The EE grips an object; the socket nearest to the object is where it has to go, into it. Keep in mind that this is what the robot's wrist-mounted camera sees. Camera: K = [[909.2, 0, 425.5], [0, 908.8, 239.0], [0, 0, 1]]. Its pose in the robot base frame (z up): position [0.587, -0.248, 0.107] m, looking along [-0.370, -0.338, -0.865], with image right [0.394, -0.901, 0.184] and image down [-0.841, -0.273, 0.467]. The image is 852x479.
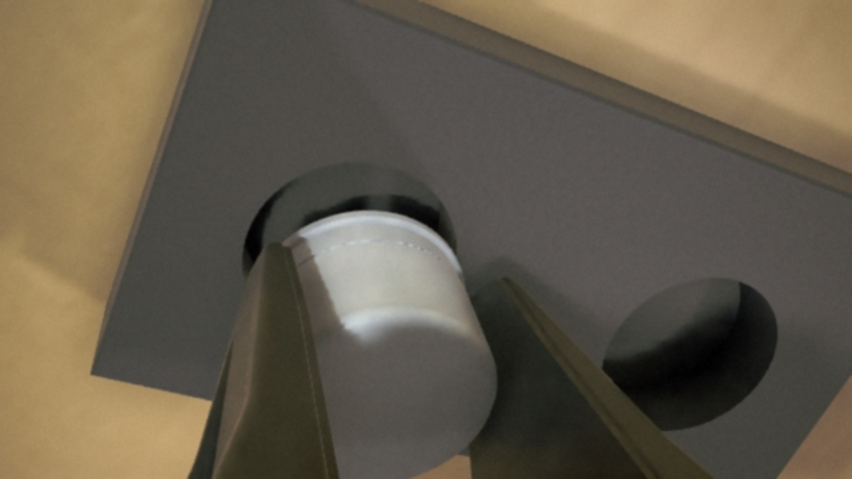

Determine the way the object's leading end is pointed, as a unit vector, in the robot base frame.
[0.08, 0.04, -1.00]

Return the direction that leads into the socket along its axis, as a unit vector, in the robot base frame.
[0.00, 0.00, -1.00]

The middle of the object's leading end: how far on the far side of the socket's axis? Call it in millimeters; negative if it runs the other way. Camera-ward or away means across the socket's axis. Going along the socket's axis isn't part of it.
3

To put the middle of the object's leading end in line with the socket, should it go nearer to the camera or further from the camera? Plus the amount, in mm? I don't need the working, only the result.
nearer, 3 mm

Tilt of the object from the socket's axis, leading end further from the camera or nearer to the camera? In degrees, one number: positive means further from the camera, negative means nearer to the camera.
-5

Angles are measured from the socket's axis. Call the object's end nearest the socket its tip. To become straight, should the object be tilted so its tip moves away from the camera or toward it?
It should be tilted so its tip moves away from the camera.

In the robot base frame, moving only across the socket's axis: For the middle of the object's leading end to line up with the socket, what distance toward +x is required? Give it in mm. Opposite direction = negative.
3
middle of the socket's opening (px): (351, 261)
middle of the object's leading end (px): (359, 300)
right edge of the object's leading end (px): (462, 276)
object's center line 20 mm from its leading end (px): (379, 389)
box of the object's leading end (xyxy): [251, 209, 462, 380]
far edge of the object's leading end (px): (377, 376)
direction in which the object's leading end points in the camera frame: [-0.19, -0.54, 0.82]

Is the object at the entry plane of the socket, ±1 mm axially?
no
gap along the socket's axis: 6 mm
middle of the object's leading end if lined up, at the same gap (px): (356, 280)
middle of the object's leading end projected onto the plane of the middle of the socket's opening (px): (354, 279)
